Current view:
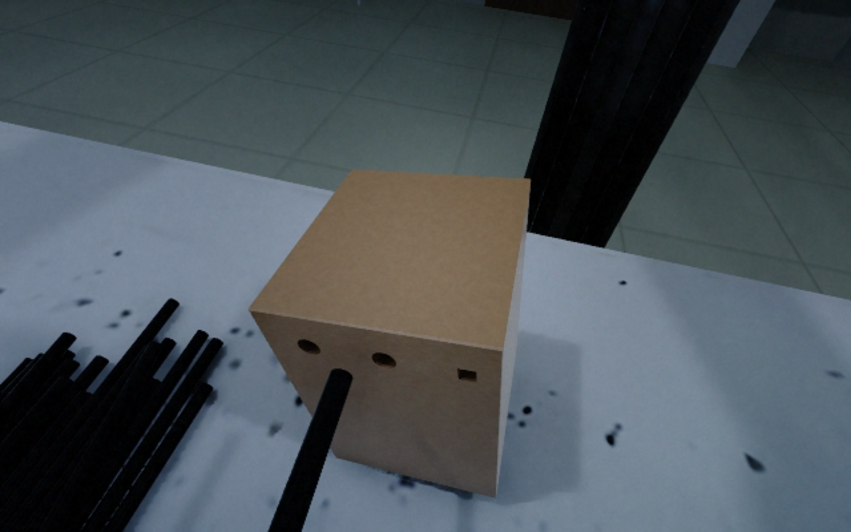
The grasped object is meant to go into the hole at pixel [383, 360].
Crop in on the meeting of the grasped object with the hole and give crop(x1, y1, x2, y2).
crop(220, 250, 480, 510)
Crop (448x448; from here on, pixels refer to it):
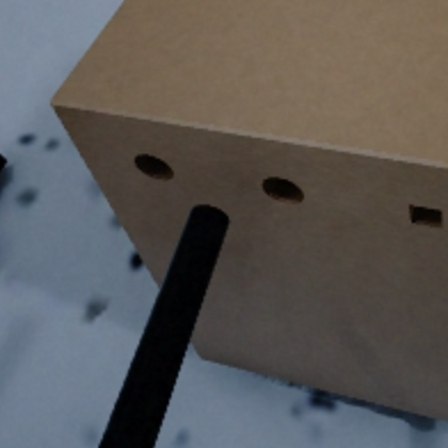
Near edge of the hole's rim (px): (288, 180)
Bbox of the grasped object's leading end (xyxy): [189, 204, 229, 230]

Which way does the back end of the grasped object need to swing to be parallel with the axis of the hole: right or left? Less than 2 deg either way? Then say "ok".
Left

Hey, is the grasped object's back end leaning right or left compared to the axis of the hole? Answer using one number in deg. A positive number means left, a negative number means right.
-4.8
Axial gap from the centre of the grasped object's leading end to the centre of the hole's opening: 6.3 mm
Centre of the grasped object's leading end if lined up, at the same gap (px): (264, 236)
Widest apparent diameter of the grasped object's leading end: 41 px
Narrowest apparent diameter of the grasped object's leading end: 23 px
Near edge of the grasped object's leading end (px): (213, 206)
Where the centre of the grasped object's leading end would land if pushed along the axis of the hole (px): (230, 173)
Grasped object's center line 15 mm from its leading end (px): (164, 341)
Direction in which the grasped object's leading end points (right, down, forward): [0.15, -0.63, 0.77]
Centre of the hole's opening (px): (282, 190)
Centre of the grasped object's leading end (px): (209, 217)
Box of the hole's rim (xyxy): [261, 177, 304, 203]

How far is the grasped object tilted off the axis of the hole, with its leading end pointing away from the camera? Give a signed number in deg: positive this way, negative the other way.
7.0

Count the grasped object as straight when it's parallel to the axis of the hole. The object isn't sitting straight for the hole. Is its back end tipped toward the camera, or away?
Toward
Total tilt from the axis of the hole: 8.5 deg
